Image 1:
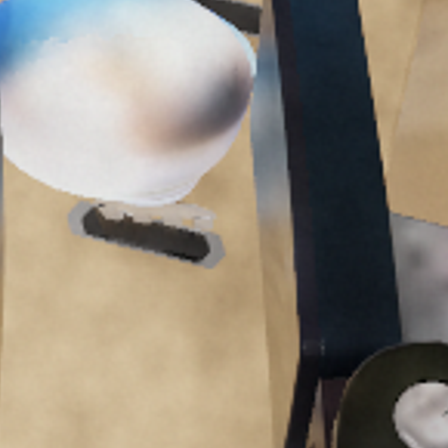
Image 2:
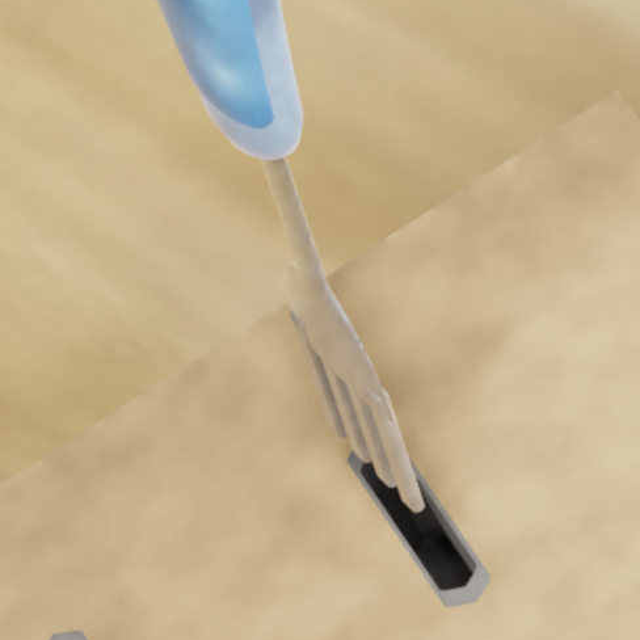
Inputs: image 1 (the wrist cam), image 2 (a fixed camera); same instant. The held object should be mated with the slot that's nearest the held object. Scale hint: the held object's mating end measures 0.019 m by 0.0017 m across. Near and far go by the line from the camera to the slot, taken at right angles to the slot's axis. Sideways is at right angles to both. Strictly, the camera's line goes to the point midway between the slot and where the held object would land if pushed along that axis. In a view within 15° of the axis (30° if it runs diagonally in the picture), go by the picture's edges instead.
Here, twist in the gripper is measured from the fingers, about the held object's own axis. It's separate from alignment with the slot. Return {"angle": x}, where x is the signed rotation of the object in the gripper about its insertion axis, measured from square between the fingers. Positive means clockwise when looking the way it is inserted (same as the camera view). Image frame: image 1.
{"angle": 7.5}

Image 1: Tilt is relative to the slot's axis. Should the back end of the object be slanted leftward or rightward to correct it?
It should be slanted leftward.

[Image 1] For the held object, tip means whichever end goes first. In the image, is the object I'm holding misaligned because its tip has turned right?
No

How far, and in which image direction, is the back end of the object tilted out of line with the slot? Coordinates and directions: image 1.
1.6° to the right

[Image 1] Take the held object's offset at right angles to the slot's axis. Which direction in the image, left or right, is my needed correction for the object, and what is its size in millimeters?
Left, 3 mm

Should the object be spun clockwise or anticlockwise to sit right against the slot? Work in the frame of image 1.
clockwise

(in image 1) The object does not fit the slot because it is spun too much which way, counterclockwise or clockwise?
counterclockwise

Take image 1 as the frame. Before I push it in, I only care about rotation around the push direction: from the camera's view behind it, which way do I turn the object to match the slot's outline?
Clockwise

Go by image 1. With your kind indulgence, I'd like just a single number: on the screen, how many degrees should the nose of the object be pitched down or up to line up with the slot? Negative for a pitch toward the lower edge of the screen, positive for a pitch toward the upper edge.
-8.4°

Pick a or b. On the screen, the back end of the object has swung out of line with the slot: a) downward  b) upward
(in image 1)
a
